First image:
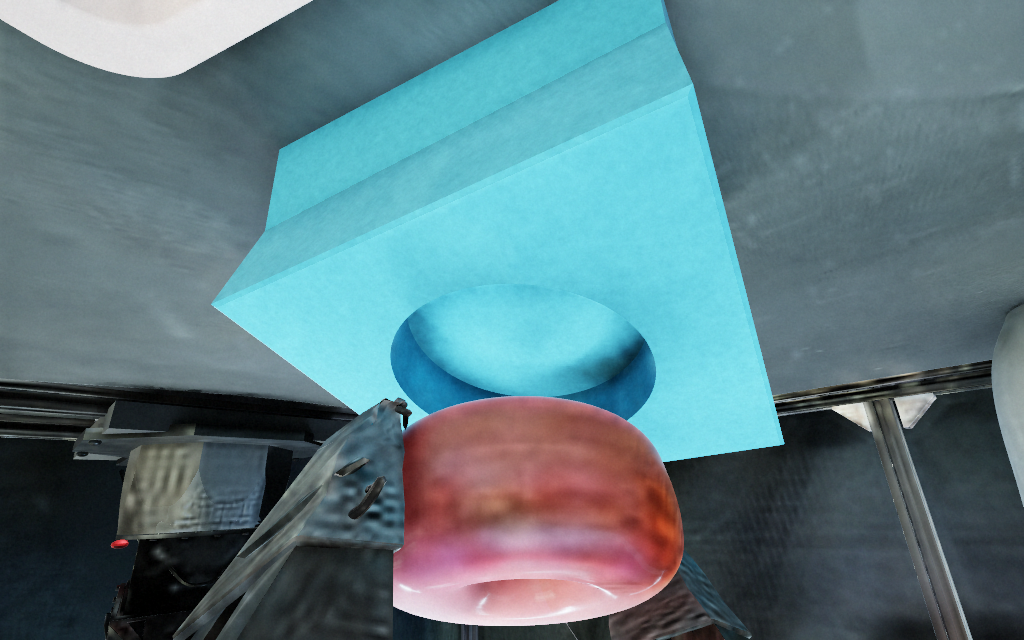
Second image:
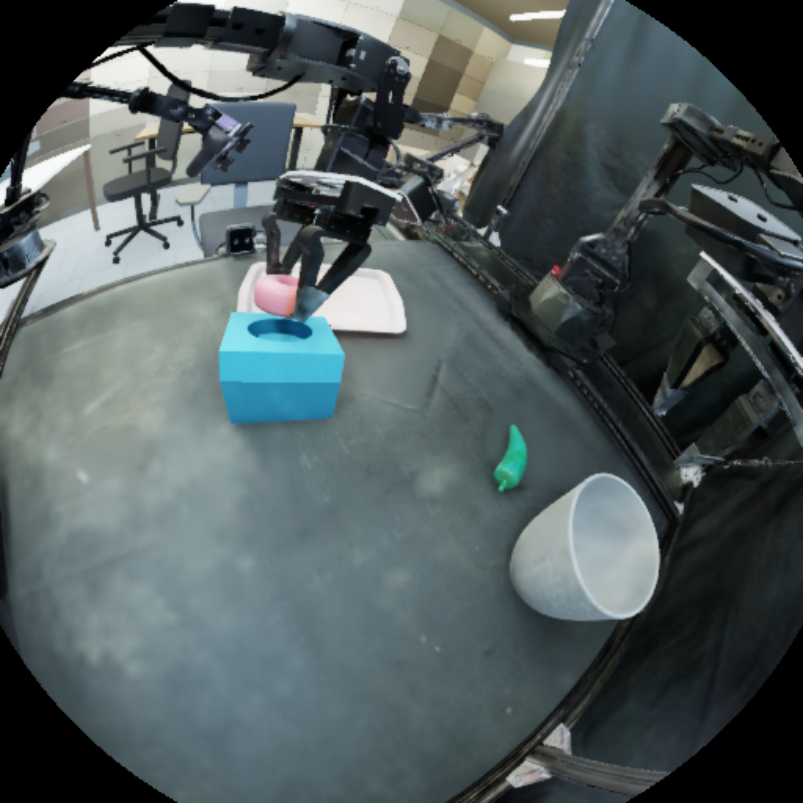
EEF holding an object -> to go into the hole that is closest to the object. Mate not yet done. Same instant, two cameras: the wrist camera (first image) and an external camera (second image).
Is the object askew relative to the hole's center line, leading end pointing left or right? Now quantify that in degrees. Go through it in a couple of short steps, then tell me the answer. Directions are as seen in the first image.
Leading end at [517, 458]
20 mm back along its center line: [520, 561]
If it were straight, that would be at [508, 560]
The difference has a component of 12.3 px right
At about 5.52 px/mm, that's 12.3 / 5.52 = 2.2 mm
Its back end leans asin(2.2 / 20) = 6° that way, so its leading end points left
So: left, 6°
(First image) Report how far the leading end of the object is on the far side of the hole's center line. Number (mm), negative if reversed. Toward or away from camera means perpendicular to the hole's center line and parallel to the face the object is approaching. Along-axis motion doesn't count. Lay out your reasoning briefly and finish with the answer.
The first image: leading end at [517, 458], hole at [520, 380]
The second image: leading end at [283, 308], hole at [280, 329]
Let g be the gap along the axis, d the offset away from the first image's camera, and s the offset to the right in the first image
s ≈ 0.8 mm
In the first image it looks 16.2 mm out along the axis: 0.81 g + 0.58 d = 16.2
In the second image it looks 18.7 mm out along the axis: 0.94 g - 0.3 d - 0.15 s = 18.7
Solving: g = 20.0 mm, d = 0.0 mm
So: 0.0
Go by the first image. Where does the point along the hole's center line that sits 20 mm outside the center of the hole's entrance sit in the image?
[513, 457]
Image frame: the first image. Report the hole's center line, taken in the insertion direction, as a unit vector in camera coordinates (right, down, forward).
[0.09, -0.73, 0.68]
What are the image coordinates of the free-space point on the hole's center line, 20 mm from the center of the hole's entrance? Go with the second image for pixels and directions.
[282, 308]
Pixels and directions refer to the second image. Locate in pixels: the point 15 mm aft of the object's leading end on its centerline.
[286, 293]
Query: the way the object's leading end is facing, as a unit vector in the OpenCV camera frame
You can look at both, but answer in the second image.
[-0.34, 0.81, 0.48]
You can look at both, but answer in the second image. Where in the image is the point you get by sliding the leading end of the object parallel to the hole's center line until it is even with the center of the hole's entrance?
[280, 329]
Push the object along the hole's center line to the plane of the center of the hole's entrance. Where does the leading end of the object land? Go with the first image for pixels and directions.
[524, 380]
